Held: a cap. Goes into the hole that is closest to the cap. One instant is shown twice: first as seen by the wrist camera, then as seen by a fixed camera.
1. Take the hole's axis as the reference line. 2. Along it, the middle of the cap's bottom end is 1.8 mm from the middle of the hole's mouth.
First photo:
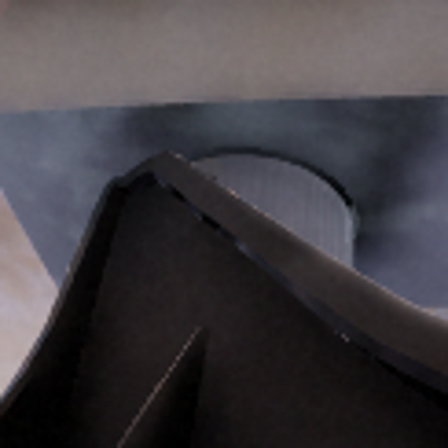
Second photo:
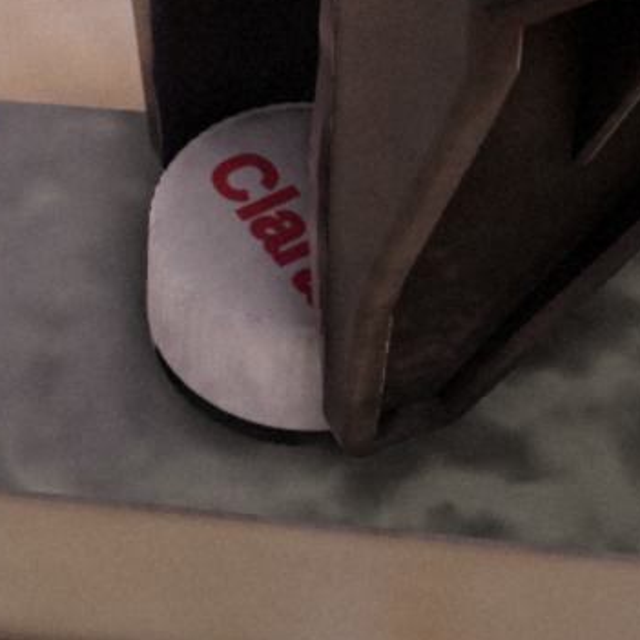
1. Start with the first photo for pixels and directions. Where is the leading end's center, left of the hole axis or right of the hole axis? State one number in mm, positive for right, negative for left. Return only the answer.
0

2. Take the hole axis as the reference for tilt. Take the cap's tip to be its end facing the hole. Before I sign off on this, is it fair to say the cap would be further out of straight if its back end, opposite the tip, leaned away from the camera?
No

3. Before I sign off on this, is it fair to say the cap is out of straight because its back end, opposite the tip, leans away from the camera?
No

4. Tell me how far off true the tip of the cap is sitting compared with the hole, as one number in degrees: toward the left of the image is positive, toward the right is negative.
2.5°

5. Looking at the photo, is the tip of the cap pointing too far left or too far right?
It's pointing too far left.
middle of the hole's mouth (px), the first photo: (249, 221)
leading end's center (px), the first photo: (245, 231)
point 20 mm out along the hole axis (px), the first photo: (233, 341)
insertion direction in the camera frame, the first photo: [0.08, -0.78, 0.62]
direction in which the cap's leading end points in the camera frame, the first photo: [0.03, -0.74, 0.67]
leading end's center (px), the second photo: (305, 302)
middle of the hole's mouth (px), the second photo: (309, 312)
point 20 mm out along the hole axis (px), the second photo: (305, 181)
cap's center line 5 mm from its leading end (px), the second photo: (307, 269)
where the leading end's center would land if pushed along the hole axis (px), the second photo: (305, 313)
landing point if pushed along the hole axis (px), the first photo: (247, 221)
